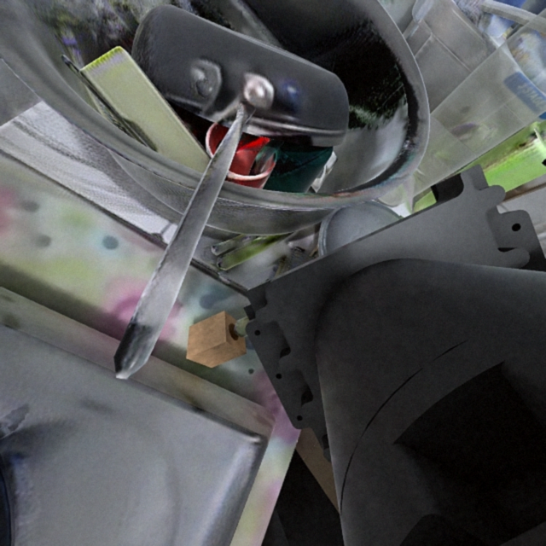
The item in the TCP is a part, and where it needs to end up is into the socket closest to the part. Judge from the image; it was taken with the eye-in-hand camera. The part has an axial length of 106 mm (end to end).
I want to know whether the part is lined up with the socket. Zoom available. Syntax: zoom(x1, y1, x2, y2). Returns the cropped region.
zoom(170, 290, 270, 390)
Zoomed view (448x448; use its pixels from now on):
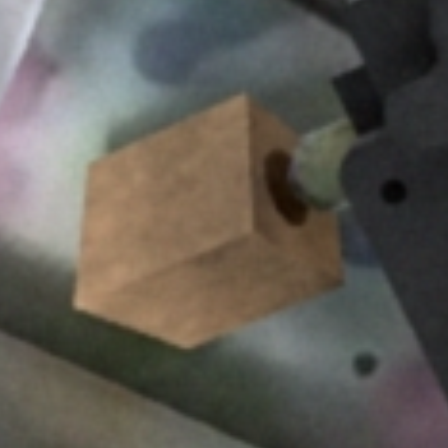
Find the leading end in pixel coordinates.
[296, 183]
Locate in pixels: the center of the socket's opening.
[287, 186]
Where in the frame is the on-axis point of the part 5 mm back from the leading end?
[318, 174]
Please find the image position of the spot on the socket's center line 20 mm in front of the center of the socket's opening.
[373, 149]
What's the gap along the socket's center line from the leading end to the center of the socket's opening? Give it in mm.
2.9 mm
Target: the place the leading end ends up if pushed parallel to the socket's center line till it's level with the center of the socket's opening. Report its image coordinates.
[283, 188]
